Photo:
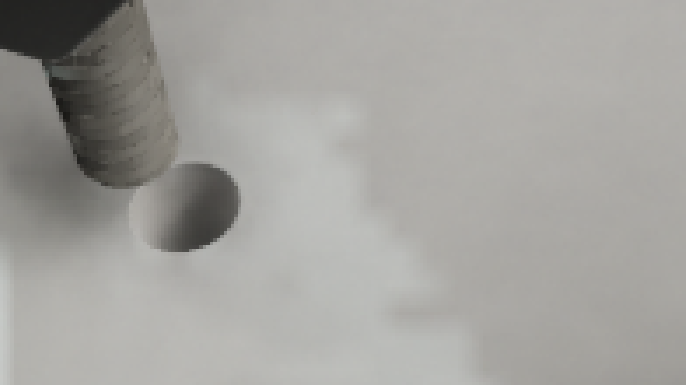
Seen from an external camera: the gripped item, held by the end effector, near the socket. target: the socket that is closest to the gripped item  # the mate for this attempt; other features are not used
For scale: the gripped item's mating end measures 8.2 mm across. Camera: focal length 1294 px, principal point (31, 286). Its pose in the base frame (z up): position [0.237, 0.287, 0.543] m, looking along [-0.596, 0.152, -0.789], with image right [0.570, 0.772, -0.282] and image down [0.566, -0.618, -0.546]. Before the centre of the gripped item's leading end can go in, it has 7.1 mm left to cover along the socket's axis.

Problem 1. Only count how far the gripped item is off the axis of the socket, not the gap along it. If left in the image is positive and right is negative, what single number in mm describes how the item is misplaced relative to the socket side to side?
+2.9 mm
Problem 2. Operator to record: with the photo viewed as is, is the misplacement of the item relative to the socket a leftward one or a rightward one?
Leftward
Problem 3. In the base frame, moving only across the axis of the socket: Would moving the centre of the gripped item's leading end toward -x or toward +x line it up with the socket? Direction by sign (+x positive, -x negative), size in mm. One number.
2.5
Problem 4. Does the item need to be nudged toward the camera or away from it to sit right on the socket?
Toward it
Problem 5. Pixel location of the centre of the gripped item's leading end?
(128, 150)
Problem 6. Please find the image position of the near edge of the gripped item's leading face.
(140, 188)
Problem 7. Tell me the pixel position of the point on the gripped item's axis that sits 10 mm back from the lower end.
(100, 62)
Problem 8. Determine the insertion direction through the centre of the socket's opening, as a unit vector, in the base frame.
[0.00, 0.00, -1.00]
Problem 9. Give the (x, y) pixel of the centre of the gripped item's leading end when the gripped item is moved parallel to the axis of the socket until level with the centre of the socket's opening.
(147, 204)
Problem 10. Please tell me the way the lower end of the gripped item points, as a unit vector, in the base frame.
[0.00, -0.03, -1.00]
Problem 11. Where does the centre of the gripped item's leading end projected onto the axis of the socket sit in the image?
(166, 151)
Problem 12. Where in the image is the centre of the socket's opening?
(184, 205)
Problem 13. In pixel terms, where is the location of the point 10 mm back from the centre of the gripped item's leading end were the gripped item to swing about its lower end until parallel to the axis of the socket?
(97, 64)
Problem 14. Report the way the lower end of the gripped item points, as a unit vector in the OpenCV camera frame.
[0.26, 0.56, 0.79]
